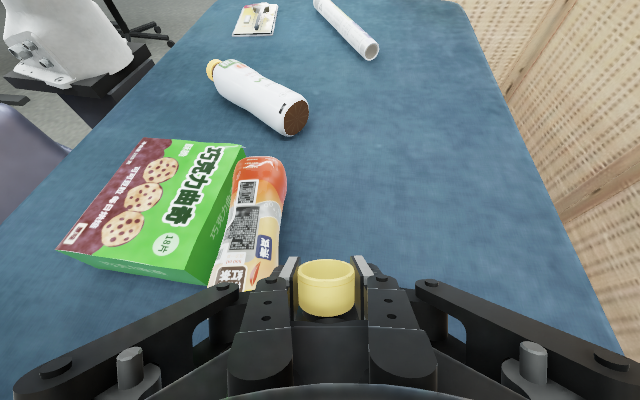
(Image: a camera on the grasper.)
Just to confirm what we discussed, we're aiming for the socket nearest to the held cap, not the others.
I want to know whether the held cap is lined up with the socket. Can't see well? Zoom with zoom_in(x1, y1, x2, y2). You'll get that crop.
zoom_in(260, 230, 380, 350)
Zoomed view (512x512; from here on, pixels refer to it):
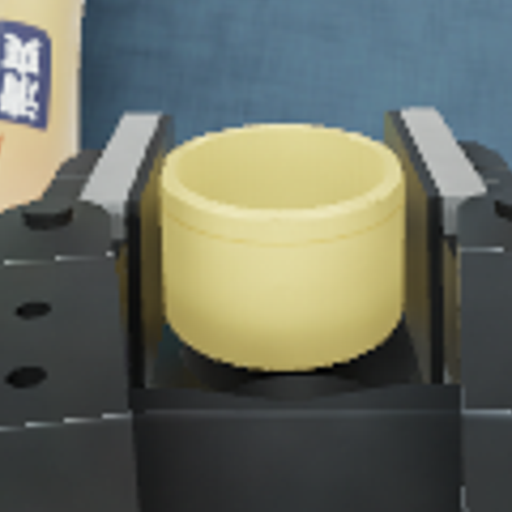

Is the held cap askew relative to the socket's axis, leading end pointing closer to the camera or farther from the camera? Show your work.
Leading end at [283, 307]
10 mm back along its center line: [282, 232]
If it were straight, that would be at [281, 228]
The difference has a component of 2.9 px closer to the camera
At about 2.64 px/mm, that's 2.9 / 2.64 = 1.1 mm
Its rear end leans asin(1.1 / 10) = 6° that way, so its leading end points farther from the camera
=> farther

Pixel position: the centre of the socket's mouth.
[302, 345]

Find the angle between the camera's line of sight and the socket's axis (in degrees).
66

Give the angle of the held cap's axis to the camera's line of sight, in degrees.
62

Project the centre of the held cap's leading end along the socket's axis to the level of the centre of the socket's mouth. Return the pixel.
[284, 351]

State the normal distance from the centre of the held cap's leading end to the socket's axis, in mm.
2.9
